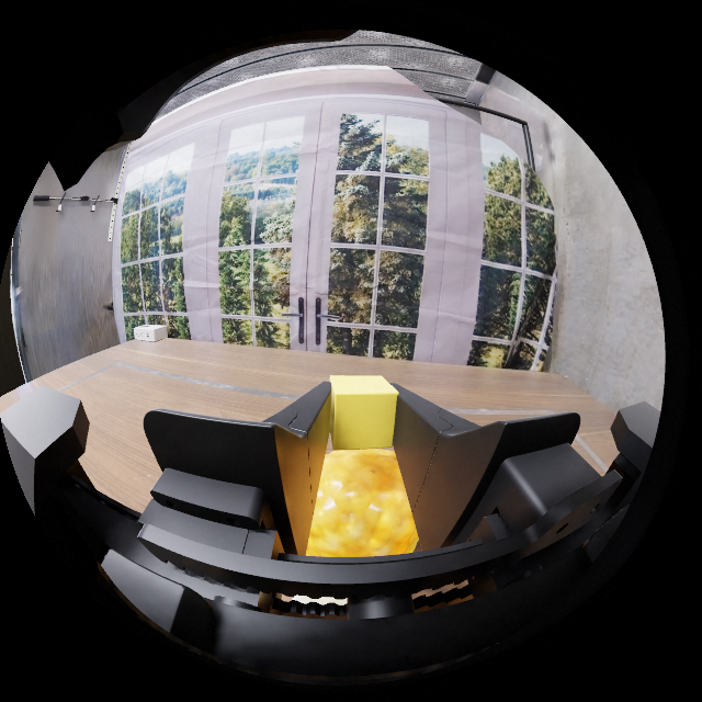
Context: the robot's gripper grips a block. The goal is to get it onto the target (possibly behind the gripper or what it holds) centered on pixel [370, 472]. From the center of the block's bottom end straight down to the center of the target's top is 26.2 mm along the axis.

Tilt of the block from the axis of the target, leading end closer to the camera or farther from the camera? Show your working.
Leading end at (358, 435)
20 mm back along its center line: (361, 393)
If it were straight, that would be at (361, 396)
The difference has a component of 2.8 px farther from the camera
At about 1.09 px/mm, that's 2.8 / 1.09 = 2.6 mm
Its tail end leans asin(2.6 / 20) = 7° that way, so its leading end points closer to the camera
Answer: Closer
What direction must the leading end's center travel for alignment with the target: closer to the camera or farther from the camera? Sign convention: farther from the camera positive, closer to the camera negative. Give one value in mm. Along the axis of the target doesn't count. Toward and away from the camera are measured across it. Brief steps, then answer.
Leading end at (358, 435), target at (370, 472)
Gap along the axis ≈ 26.2 mm
Pushed straight on, it lands at (354, 476)
Its miss has a component of 5.2 px closer to the camera
Scale that way ≈ 1.34 px/mm
Offset = 5.2 / 1.34 = 3.9 mm
Answer: 3.9
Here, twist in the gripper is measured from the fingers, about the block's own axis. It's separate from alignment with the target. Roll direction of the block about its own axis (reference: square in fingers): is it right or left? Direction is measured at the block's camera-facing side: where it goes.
Right
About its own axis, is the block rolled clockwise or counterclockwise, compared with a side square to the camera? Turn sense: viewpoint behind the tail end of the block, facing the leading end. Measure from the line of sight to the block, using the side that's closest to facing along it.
Counterclockwise
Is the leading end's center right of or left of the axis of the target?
Left
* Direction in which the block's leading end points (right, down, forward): [-0.05, 0.99, 0.16]
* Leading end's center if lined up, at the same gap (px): (375, 432)
